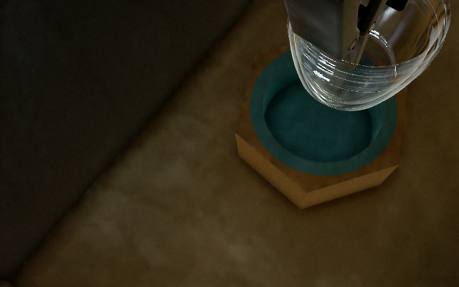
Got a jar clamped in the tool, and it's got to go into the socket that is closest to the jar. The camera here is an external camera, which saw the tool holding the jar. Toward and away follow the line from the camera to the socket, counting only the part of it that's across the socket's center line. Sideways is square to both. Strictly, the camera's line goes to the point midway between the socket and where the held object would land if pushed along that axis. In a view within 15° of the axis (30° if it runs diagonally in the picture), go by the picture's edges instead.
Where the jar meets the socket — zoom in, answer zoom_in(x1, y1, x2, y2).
zoom_in(160, 0, 430, 270)
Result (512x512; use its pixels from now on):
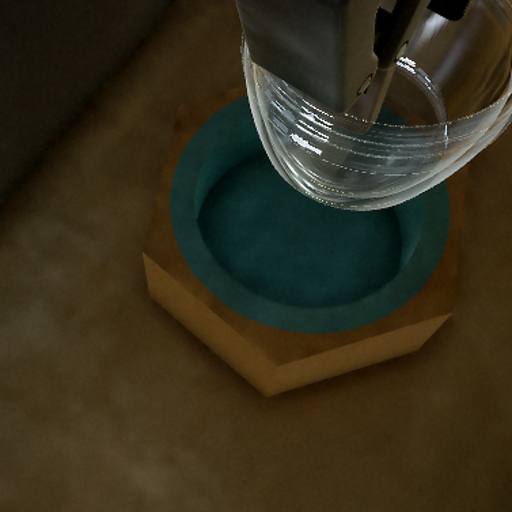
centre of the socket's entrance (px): (307, 201)
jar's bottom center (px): (352, 131)
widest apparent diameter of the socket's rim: 229 px
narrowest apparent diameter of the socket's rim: 202 px
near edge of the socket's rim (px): (275, 302)
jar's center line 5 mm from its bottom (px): (355, 123)
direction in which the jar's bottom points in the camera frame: [0.05, 0.38, 0.92]
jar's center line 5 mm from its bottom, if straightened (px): (355, 123)
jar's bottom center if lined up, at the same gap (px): (312, 185)
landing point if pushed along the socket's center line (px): (346, 148)
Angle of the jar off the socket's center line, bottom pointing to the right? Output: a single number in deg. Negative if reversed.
-1
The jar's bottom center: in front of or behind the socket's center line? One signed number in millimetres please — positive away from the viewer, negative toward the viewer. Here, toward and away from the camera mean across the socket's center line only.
+25.2
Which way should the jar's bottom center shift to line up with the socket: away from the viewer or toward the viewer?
toward
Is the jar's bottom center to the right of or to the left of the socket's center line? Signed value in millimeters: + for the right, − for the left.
+7.7
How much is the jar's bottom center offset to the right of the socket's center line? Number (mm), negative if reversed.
+7.7
